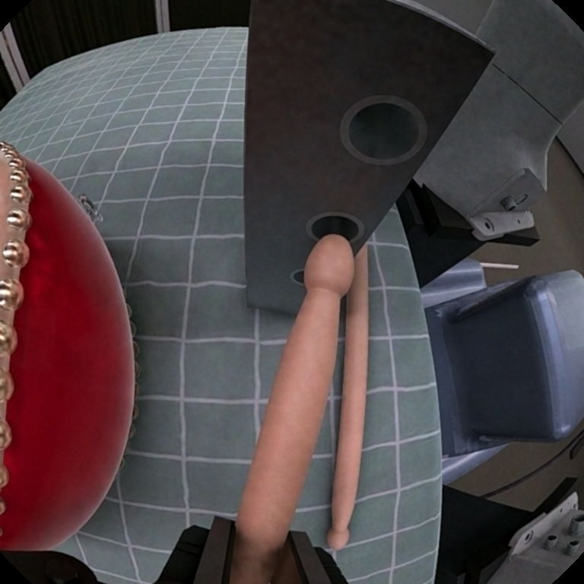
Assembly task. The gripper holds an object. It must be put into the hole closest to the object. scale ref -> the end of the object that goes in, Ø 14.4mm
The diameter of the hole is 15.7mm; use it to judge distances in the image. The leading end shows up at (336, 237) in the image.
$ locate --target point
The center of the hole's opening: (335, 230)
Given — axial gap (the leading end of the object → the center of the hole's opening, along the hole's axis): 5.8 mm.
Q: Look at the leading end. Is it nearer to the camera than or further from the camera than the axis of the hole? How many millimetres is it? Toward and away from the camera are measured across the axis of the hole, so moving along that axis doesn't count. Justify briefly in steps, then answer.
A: Leading end at (336, 237), hole at (335, 230)
Gap along the axis ≈ 5.8 mm
Pushed straight in, it lands at (336, 222)
Its miss has a component of 7.6 px nearer to the camera
Scale that way ≈ 1.79 px/mm
Offset = 7.6 / 1.79 = 4.2 mm
Final answer: 4.2 mm nearer

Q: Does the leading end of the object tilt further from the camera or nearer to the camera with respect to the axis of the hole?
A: Nearer

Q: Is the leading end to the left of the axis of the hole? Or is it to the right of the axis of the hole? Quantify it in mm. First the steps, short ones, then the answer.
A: Leading end at (336, 237), hole at (335, 230)
Gap along the axis ≈ 5.8 mm
Pushed straight in, it lands at (336, 222)
Its miss has a component of 1.6 px to the right
Scale that way ≈ 3.09 px/mm
Offset = 1.6 / 3.09 = 0.5 mm
Final answer: 0.5 mm right

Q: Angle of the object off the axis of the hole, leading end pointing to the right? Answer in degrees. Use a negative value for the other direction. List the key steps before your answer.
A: Leading end at (336, 237)
50 mm back along its center line: (296, 405)
If it were straight, that would be at (326, 411)
The difference has a component of 31.4 px to the left
At about 3.9 px/mm, that's 31.4 / 3.9 = 8.1 mm
Its back end leans asin(8.1 / 50) = 9° that way, so its leading end points to the right
Final answer: +9

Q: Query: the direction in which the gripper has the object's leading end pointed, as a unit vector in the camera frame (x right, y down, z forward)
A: [0.25, -0.93, 0.28]
